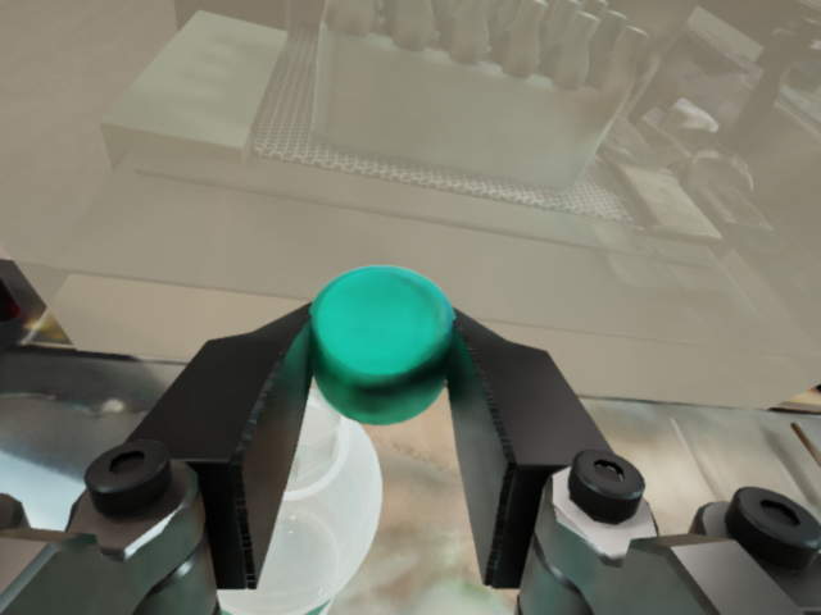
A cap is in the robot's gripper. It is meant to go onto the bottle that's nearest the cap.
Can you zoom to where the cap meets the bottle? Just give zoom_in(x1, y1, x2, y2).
zoom_in(190, 220, 570, 600)
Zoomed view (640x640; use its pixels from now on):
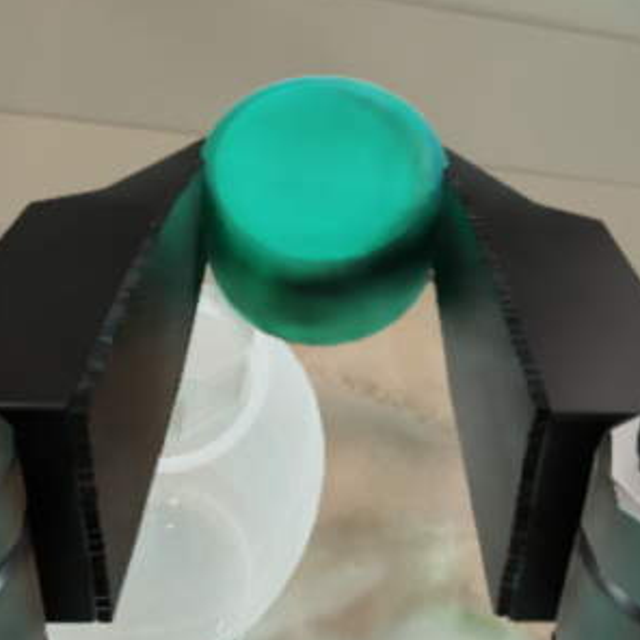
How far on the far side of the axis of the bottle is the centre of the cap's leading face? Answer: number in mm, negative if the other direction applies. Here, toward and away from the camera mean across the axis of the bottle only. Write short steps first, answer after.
Leading end at (322, 239), bottle at (173, 316)
Gap along the axis ≈ 16.1 mm
Pushed straight on, it lands at (302, 299)
Its miss has a component of 41.7 px further from the camera
Scale that way ≈ 6.07 px/mm
Offset = 41.7 / 6.07 = 6.9 mm
Answer: 6.9
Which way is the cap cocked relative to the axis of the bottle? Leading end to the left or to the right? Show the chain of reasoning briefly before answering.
Leading end at (322, 239)
10 mm back along its center line: (324, 198)
If it were straight, that would be at (337, 194)
The difference has a component of 12.8 px to the left
At about 7.9 px/mm, that's 12.8 / 7.9 = 1.6 mm
Its back end leans asin(1.6 / 10) = 9° that way, so its leading end points to the right
Answer: Right
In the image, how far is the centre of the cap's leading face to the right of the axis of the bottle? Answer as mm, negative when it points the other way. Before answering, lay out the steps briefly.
Leading end at (322, 239), bottle at (173, 316)
Gap along the axis ≈ 16.1 mm
Pushed straight on, it lands at (302, 299)
Its miss has a component of 121.1 px to the right
Scale that way ≈ 6.84 px/mm
Offset = 121.1 / 6.84 = 17.7 mm
Answer: 17.7
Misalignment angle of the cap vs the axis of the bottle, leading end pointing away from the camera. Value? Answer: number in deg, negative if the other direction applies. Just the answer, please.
6
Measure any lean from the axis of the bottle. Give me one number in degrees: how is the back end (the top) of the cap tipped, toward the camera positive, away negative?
+6°
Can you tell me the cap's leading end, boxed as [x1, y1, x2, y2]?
[207, 149, 434, 346]
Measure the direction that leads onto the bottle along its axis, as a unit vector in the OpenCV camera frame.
[-0.24, 0.66, 0.72]
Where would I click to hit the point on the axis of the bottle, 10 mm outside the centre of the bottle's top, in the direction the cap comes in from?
(177, 279)
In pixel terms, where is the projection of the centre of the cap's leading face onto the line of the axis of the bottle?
(179, 254)
